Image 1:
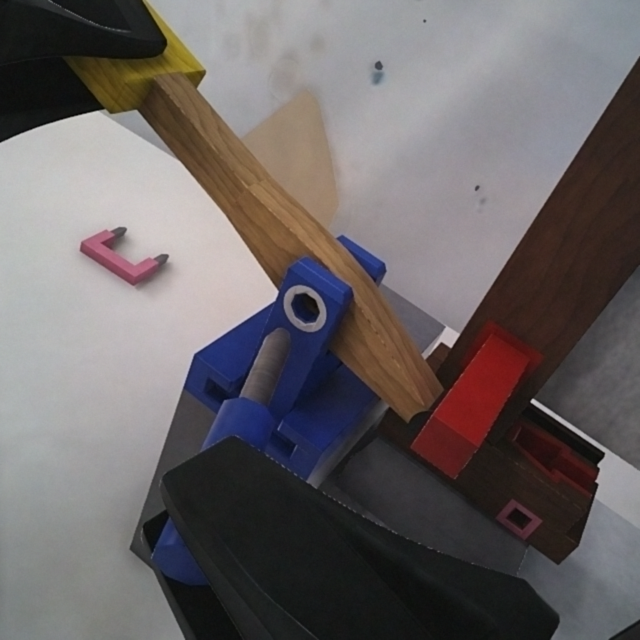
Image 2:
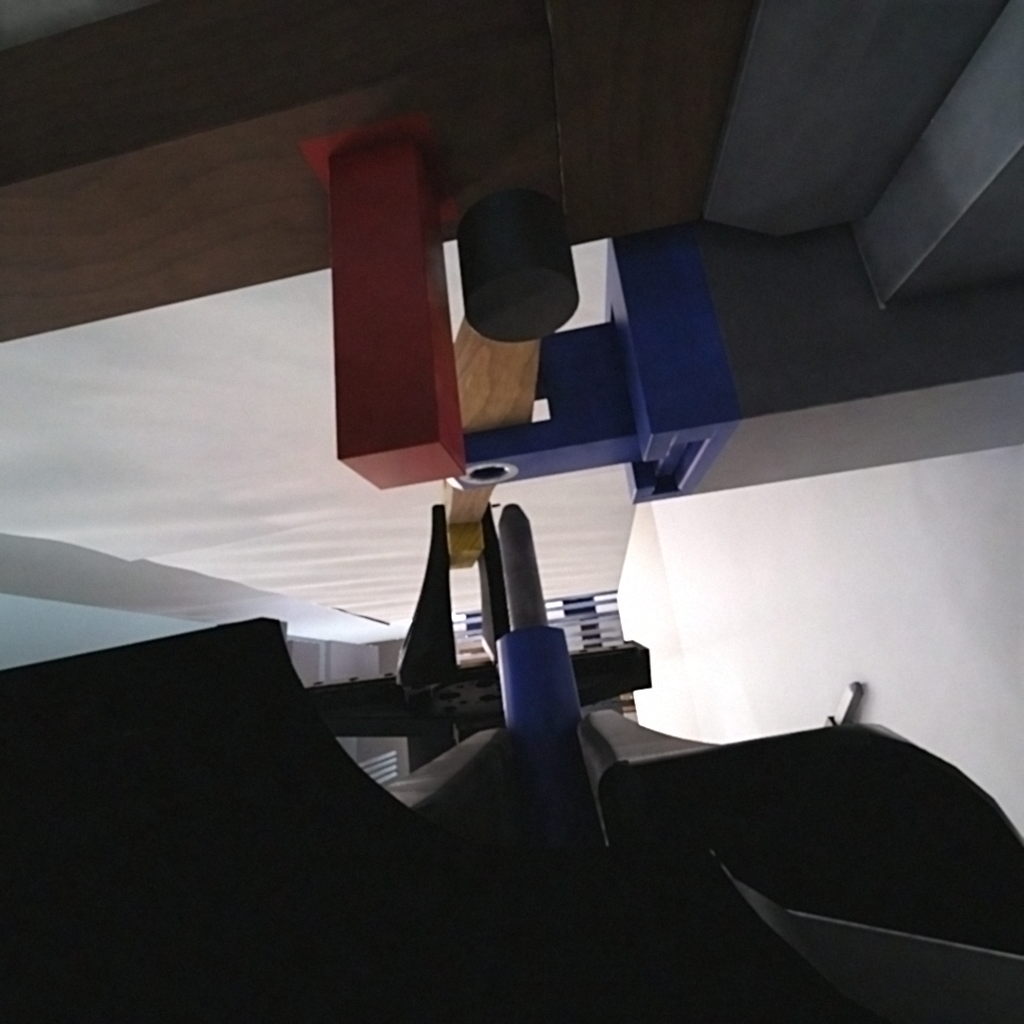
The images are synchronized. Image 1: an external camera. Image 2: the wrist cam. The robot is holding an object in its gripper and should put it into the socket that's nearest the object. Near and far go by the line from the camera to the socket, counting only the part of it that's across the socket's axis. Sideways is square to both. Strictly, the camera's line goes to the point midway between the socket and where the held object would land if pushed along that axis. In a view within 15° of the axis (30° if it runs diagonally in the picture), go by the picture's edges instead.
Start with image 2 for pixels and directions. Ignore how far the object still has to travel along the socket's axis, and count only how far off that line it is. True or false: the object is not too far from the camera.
True
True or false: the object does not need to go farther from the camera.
False
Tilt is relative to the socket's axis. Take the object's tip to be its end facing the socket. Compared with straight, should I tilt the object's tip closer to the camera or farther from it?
Closer to the camera.
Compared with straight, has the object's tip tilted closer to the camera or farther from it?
Farther from the camera.
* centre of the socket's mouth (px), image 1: (304, 308)
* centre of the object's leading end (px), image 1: (282, 333)
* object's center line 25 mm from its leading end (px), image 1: (257, 392)
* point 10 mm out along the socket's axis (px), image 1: (286, 321)
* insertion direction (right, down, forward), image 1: [0.51, -0.39, 0.76]
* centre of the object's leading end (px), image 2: (511, 507)
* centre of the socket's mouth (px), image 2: (488, 473)
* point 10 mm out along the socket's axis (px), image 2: (493, 511)
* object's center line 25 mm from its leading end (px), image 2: (525, 599)
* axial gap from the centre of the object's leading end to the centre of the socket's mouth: 9.9 mm
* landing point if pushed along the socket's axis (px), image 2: (506, 470)
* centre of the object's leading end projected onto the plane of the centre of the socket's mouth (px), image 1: (300, 320)
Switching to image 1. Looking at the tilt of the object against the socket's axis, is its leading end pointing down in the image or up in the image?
up
